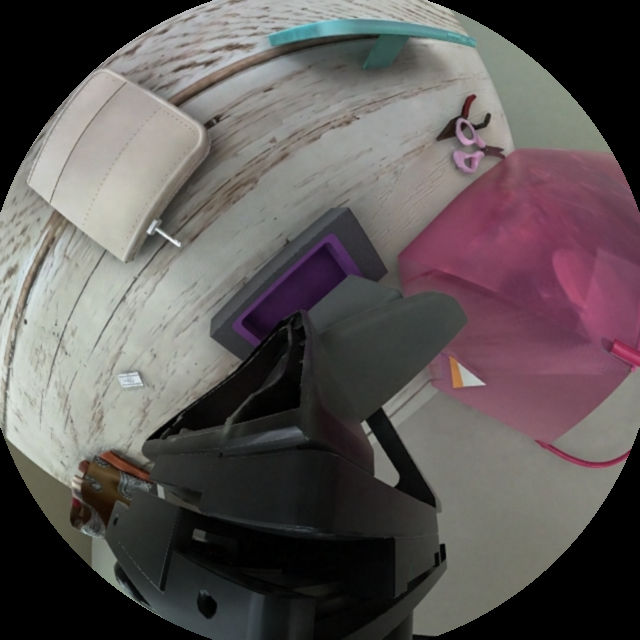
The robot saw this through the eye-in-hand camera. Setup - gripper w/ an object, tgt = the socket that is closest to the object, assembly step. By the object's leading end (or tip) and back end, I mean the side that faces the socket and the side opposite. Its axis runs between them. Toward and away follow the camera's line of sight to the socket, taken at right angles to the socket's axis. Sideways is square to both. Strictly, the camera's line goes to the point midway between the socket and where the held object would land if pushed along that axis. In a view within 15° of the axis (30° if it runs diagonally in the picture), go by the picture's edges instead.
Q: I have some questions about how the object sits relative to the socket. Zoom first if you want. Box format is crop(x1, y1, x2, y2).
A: crop(220, 240, 440, 460)
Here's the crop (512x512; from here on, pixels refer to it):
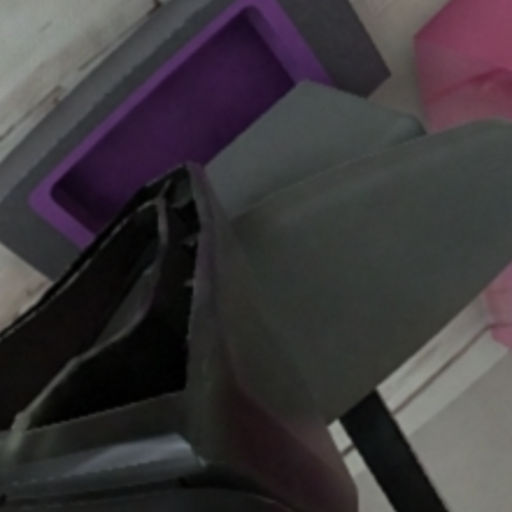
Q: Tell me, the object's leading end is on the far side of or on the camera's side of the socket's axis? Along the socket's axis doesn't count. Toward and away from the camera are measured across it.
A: far side
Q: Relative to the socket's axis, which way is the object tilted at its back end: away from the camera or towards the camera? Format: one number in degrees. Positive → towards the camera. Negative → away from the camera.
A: 7
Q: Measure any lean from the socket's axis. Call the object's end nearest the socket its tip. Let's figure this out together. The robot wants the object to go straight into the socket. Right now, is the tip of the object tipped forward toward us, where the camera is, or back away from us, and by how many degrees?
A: Back away from us, 7 degrees.
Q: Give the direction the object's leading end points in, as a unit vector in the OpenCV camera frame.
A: [-0.31, -0.32, 0.90]
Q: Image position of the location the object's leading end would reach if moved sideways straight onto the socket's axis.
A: (200, 152)
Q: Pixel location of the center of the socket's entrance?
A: (192, 144)
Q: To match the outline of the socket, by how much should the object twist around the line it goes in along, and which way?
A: Anticlockwise, 2°.
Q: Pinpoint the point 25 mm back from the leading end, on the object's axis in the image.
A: (281, 237)
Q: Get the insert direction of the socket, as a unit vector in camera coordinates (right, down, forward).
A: [-0.38, -0.41, 0.83]
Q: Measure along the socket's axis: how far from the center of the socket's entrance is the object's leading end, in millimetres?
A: 6.7 mm
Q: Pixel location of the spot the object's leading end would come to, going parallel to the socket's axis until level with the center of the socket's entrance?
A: (237, 192)
